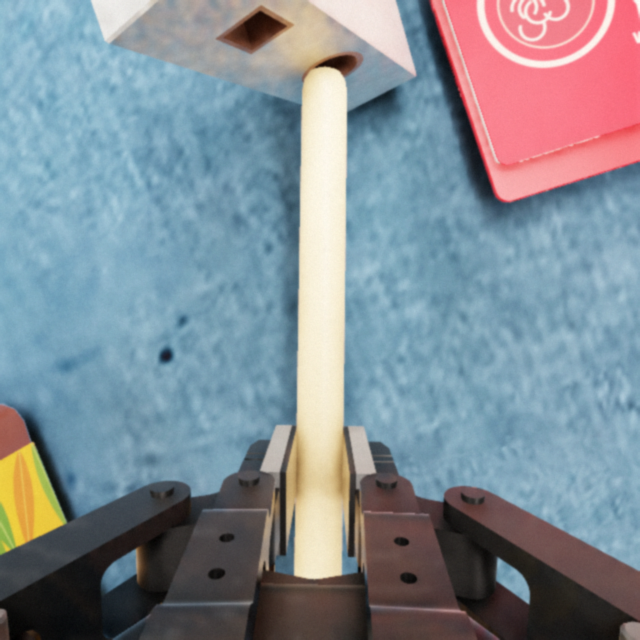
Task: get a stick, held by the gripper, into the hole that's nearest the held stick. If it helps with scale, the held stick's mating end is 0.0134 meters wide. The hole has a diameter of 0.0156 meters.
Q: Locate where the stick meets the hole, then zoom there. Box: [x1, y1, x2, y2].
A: [240, 50, 480, 290]
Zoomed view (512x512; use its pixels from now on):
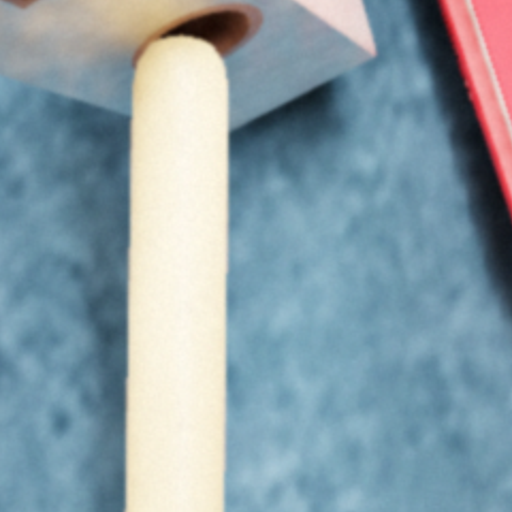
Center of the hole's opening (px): [197, 42]
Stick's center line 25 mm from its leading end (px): [178, 230]
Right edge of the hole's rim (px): [250, 21]
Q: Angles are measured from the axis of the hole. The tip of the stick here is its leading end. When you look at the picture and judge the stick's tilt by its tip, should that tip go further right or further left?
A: The tip should go further left.
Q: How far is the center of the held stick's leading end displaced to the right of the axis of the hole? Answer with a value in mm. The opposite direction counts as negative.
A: -2.2
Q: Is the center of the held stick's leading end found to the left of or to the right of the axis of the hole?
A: Left
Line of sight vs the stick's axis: 68 deg
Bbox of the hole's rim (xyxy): [144, 10, 250, 70]
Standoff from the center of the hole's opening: 0.8 mm
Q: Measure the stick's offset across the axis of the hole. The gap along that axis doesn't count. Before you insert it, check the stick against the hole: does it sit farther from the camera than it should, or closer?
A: Closer
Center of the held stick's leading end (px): [180, 42]
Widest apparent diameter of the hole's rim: 113 px
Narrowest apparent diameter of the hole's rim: 45 px
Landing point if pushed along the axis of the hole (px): [179, 36]
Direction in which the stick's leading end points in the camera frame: [0.01, -0.99, -0.11]
